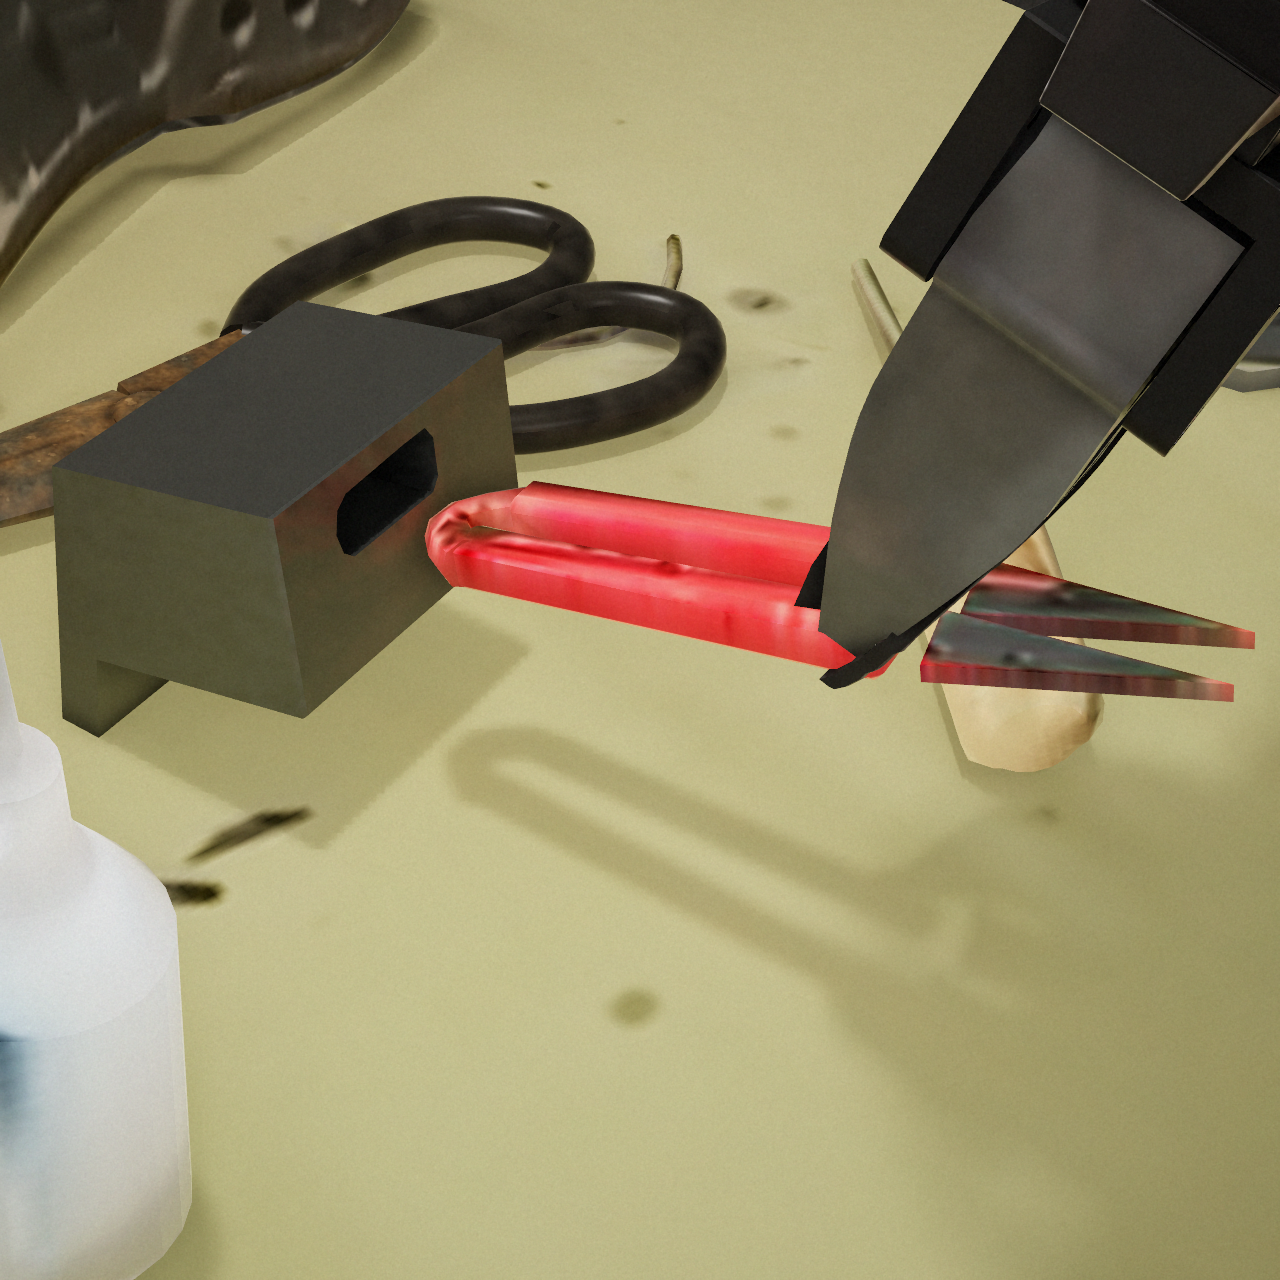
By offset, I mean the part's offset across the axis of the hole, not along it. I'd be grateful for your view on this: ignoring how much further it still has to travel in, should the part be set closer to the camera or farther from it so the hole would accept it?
closer
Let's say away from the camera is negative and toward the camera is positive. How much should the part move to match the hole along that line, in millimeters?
+9.5 mm
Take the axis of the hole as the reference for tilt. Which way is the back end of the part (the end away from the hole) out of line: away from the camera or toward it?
Toward it
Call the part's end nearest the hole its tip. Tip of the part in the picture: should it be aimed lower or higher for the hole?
higher
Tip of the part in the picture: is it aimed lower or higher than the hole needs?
lower
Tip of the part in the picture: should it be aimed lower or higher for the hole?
higher
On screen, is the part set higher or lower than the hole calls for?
lower
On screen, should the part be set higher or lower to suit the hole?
higher
